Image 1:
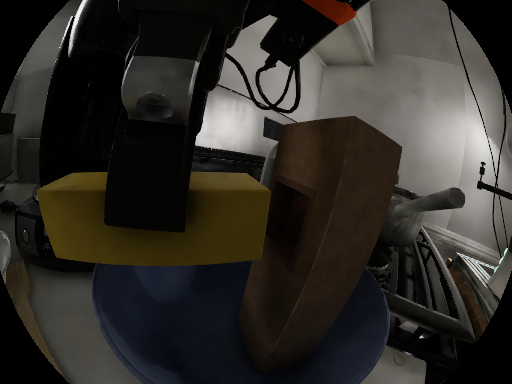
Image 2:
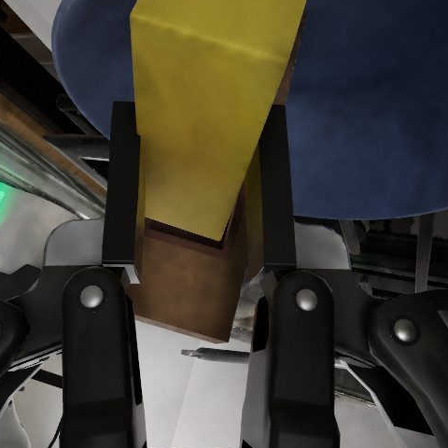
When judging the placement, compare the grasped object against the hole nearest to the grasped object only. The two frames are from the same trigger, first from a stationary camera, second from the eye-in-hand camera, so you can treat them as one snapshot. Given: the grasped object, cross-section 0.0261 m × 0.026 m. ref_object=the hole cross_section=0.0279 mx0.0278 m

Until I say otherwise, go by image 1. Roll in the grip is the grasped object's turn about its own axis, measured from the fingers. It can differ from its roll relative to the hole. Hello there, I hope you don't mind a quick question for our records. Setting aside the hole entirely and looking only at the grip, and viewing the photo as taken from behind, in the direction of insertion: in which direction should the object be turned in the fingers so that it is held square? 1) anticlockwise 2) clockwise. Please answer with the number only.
1
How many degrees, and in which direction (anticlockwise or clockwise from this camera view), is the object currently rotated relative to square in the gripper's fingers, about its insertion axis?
18°, clockwise
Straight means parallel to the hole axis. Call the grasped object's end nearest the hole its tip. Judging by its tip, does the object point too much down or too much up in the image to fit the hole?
up
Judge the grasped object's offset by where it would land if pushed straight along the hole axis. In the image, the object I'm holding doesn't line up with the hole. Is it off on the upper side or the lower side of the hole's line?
upper
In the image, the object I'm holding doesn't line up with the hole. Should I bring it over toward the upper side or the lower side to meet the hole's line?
lower
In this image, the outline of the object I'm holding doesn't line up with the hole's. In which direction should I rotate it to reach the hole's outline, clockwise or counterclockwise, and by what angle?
Counterclockwise, 3°.
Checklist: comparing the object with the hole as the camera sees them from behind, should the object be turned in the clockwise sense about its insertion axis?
No
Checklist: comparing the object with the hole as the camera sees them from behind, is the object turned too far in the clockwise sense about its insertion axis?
Yes
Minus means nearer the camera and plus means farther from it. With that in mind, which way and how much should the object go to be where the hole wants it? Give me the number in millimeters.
+2 mm
